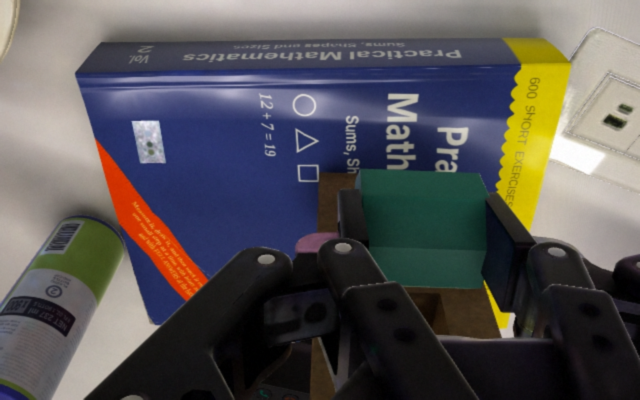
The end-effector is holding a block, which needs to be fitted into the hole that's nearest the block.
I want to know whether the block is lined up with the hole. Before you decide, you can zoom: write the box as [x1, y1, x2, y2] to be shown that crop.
[290, 90, 600, 400]
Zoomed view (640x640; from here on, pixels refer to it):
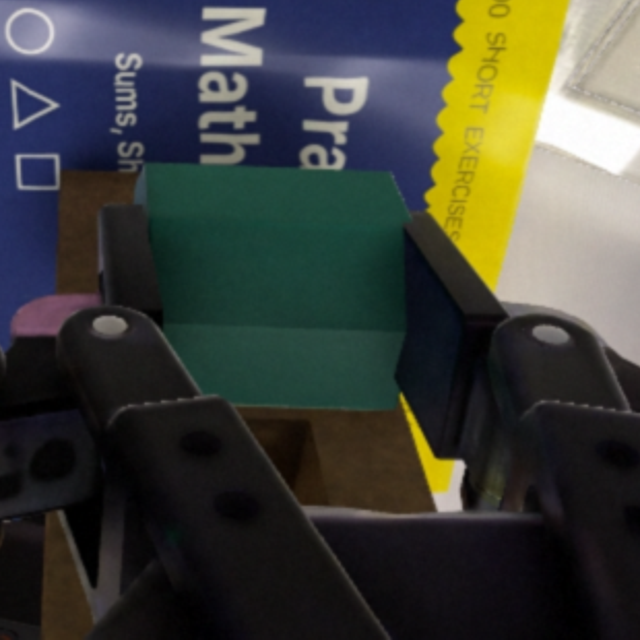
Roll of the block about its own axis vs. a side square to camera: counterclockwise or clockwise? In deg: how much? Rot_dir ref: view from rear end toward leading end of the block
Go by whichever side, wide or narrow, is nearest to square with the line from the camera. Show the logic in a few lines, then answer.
Across its leading end, its midline runs from (128,370) to (356,378)
Square to the camera, that would run from (130,351) to (359,398)
So it's rolled about 14° counterclockwise
Answer: Counterclockwise, 14 degrees
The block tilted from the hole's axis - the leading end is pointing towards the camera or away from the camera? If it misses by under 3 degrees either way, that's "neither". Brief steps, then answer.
If it were straight, the block would be seen about 47° from end-on
It's seen about 48° from end-on
Its rear end leans 48 - 47 = 1° away from the camera, so its leading end points towards the camera
Answer: neither
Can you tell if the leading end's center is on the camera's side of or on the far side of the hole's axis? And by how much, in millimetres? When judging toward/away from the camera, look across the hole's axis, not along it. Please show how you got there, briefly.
Leading end at (242,374), hole at (211,497)
Gap along the axis ≈ 22.2 mm
Pushed straight in, it lands at (227,461)
Its miss has a component of 38.7 px away from the camera
Scale that way ≈ 4.16 px/mm
Offset = 38.7 / 4.16 = 9.3 mm
Answer: Far side, 9.3 mm
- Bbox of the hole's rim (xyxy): [94, 413, 350, 597]
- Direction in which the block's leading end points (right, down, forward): [-0.04, 0.82, 0.57]
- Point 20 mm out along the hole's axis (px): (224,419)
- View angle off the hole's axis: 41 degrees
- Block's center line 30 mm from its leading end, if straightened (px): (266,236)
